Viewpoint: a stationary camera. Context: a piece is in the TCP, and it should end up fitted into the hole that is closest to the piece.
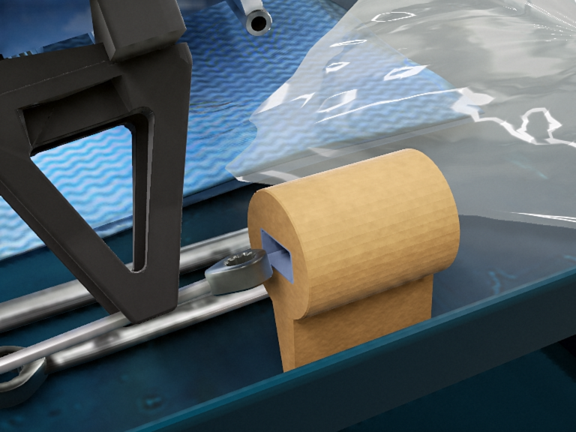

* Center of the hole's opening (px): (276, 255)
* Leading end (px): (268, 260)
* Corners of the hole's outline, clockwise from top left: (261, 229), (290, 252), (292, 283), (264, 258)
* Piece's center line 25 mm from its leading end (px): (195, 289)
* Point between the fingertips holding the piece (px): (149, 318)
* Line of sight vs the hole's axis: 69 degrees
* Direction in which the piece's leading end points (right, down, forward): [0.90, -0.35, 0.25]
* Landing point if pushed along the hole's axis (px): (275, 258)
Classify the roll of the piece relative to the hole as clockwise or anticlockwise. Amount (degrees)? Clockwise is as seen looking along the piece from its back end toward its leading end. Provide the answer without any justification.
14 degrees anticlockwise
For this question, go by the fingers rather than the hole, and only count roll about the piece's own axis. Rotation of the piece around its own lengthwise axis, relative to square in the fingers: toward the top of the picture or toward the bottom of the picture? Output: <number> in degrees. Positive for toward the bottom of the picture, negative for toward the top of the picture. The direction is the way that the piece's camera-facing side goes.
10
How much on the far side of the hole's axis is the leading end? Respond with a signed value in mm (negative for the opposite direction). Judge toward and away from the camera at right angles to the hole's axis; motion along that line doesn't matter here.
2
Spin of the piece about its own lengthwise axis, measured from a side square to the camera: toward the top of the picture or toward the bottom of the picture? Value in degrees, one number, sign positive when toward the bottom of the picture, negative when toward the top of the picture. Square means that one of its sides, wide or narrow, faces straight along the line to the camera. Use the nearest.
17
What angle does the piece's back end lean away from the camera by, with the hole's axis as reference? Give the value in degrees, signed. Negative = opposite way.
8
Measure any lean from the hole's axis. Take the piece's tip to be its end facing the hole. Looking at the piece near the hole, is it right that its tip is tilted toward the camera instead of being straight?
Yes
